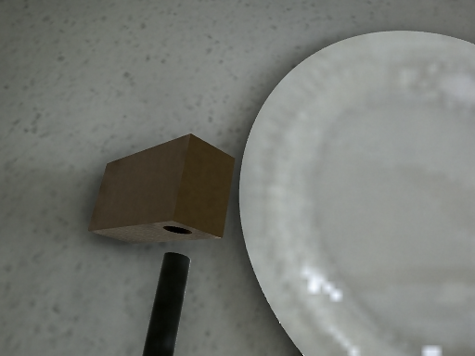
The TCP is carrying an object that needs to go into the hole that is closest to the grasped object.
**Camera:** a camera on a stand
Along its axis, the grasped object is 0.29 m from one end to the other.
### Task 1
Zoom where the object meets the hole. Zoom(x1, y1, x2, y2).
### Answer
zoom(110, 190, 250, 330)
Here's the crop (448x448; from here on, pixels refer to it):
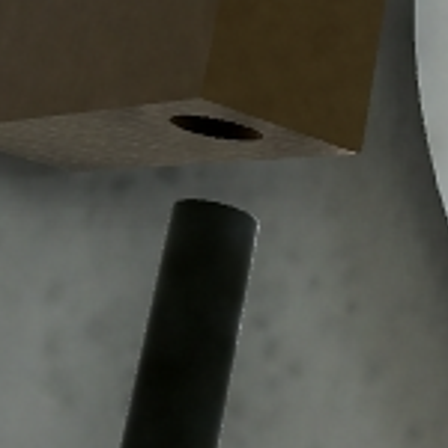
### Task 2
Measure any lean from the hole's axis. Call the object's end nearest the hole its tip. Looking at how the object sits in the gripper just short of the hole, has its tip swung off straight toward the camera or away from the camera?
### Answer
Its tip has swung 7° away from the camera.
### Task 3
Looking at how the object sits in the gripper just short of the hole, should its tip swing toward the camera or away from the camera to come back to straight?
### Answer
Its tip should swing 7° toward the camera.
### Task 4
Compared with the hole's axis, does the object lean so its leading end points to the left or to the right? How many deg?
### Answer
1° right
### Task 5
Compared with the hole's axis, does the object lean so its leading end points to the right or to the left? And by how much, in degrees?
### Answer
1° right
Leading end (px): (216, 211)
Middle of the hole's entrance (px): (216, 128)
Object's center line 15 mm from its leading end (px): (187, 346)
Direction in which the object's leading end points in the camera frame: [0.13, -0.88, 0.46]
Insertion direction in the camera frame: [0.14, -0.92, 0.36]
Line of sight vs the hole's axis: 78°
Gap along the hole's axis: 9.5 mm
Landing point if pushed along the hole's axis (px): (232, 129)
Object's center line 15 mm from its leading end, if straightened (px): (189, 348)
